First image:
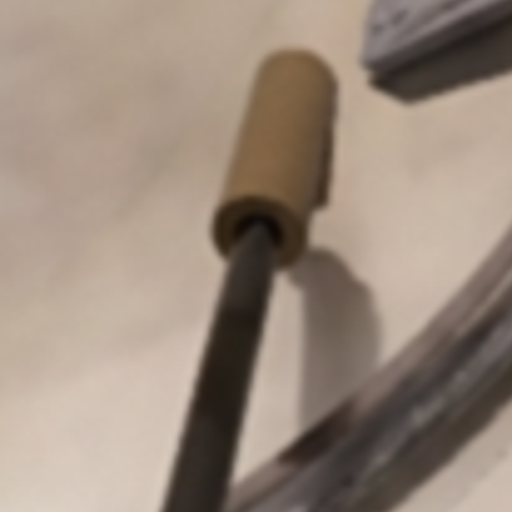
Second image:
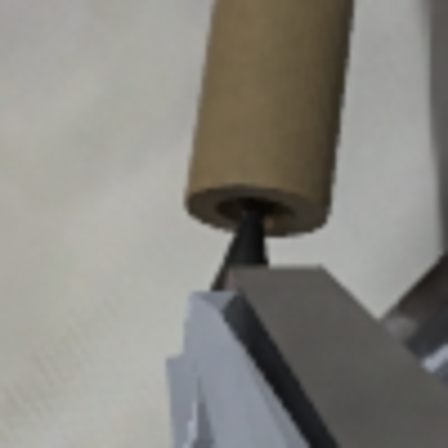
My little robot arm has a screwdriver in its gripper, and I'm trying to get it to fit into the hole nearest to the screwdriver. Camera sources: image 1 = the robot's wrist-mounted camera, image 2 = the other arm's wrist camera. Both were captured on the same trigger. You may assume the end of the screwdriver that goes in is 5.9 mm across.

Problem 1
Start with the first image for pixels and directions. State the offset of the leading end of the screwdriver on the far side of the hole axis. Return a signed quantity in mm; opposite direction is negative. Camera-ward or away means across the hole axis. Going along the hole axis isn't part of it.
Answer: -2.0
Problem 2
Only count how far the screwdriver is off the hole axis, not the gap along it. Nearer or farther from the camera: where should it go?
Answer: farther
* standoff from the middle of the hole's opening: 1.0 mm
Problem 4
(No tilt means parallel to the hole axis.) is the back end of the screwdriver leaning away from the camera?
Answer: no
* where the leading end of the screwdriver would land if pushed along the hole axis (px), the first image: (262, 223)
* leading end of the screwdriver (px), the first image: (261, 228)
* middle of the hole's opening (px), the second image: (255, 212)
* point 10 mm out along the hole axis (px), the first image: (246, 281)
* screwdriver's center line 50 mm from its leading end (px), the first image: (205, 457)
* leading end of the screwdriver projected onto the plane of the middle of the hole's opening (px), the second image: (254, 203)
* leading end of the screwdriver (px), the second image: (252, 215)
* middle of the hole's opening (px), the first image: (258, 236)
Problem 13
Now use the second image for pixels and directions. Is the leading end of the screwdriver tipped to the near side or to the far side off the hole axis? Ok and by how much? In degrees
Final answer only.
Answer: far side, 7°
